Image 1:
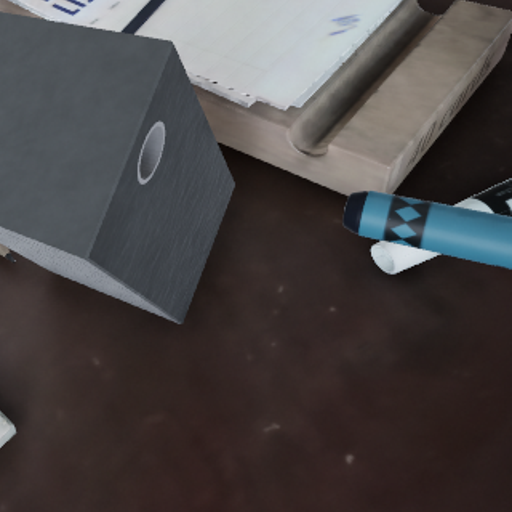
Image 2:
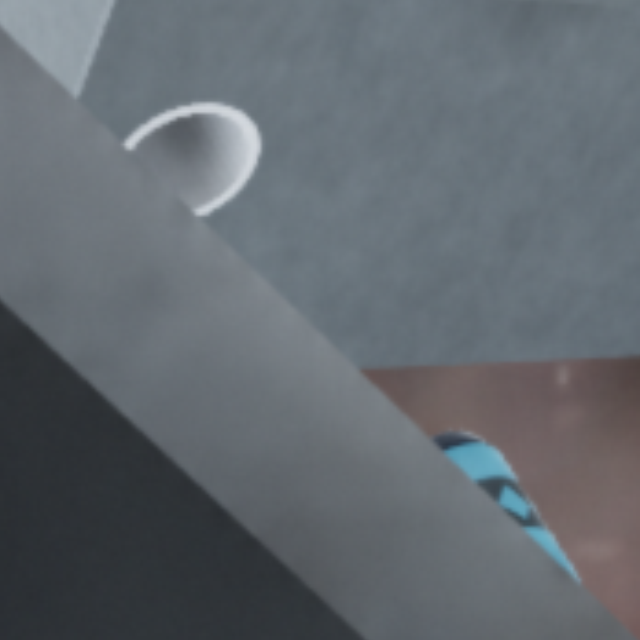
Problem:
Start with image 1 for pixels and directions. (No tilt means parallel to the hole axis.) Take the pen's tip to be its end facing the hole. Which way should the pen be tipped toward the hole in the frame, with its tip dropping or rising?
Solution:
rising
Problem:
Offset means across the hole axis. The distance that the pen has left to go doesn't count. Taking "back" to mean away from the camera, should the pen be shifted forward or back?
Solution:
forward
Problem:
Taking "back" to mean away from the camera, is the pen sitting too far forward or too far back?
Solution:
too far back
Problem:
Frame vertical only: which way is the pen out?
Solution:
Toward the bottom
